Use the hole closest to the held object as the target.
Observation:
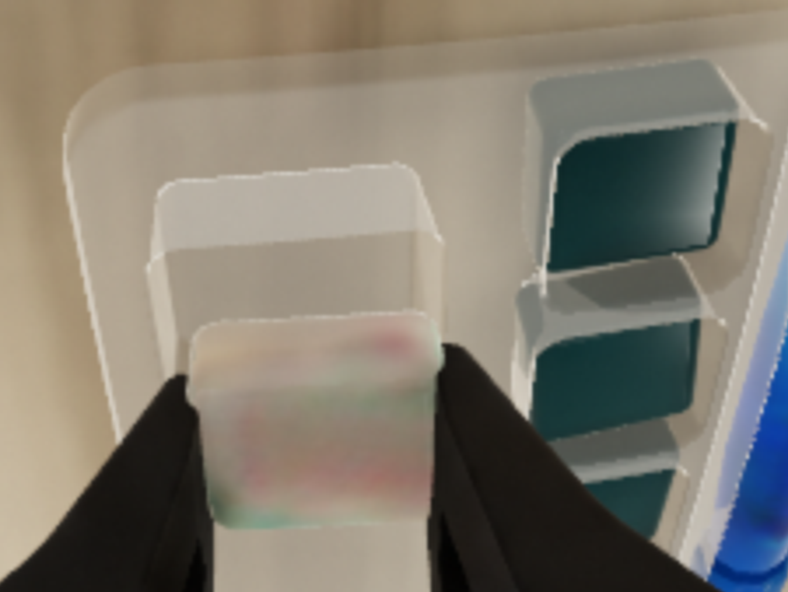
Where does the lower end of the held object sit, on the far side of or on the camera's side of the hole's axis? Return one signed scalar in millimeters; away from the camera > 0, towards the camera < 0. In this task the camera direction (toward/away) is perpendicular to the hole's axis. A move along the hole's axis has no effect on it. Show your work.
Leading end at [320, 385], hole at [301, 339]
Gap along the axis ≈ 14.8 mm
Pushed straight in, it lands at [305, 272]
Its miss has a component of 65.7 px towards the camera
Scale that way ≈ 6.92 px/mm
Offset = 65.7 / 6.92 = 9.5 mm
=> -9.5

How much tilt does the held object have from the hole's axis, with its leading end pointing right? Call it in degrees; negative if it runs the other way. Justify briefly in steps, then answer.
Leading end at [320, 385]
10 mm back along its center line: [322, 466]
If it were straight, that would be at [332, 473]
The difference has a component of 9.2 px left
At about 12.12 px/mm, that's 9.2 / 12.12 = 0.8 mm
Its tail end leans asin(0.8 / 10) = 5° that way, so its leading end points right
=> 5

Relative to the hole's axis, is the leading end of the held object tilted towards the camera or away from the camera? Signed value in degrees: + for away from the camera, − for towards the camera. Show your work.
Leading end at [320, 385]
10 mm back along its center line: [322, 466]
If it were straight, that would be at [332, 473]
The difference has a component of 7.8 px towards the camera
At about 7.05 px/mm, that's 7.8 / 7.05 = 1.1 mm
Its tail end leans asin(1.1 / 10) = 6° that way, so its leading end points away from the camera
=> 6

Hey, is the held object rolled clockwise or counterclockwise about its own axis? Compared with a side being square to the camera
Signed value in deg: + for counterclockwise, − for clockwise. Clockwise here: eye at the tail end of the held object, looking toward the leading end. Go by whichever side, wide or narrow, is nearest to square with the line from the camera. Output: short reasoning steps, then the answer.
Across its leading end, its midline runs from [204, 391] to [436, 377]
Square to the camera, that would run from [204, 386] to [436, 382]
So it's rolled about 3° counterclockwise
=> 3

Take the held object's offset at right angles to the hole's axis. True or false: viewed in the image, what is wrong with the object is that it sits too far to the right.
True

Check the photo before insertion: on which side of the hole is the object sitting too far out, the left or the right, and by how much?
The right, 1.2 mm
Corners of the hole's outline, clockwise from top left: [142, 253], [448, 229], [439, 408], [170, 431]
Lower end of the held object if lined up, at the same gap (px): [315, 451]
